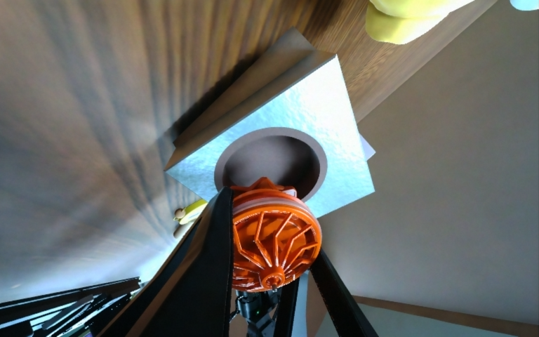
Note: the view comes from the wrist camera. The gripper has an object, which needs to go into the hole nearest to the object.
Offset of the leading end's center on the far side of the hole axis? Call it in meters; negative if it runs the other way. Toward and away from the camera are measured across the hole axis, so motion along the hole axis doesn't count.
0.0138
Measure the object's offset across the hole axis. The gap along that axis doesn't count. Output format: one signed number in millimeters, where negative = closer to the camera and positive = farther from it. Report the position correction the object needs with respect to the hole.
-13.8
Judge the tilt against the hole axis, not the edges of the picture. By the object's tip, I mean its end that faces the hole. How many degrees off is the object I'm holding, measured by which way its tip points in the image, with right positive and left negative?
-5°
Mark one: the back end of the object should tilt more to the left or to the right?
left
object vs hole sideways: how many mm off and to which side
10.8 mm, left
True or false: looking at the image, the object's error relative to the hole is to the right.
False
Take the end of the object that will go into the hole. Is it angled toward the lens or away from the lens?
Away from the lens
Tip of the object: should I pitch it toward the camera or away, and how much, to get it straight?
Toward, 14°
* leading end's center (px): (259, 217)
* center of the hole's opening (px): (272, 179)
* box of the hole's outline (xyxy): [222, 135, 319, 210]
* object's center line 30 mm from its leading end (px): (270, 267)
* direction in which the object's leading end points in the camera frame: [-0.19, -0.40, 0.90]
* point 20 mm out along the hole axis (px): (279, 207)
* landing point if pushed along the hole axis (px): (257, 198)
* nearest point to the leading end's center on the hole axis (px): (276, 197)
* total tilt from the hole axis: 14 deg
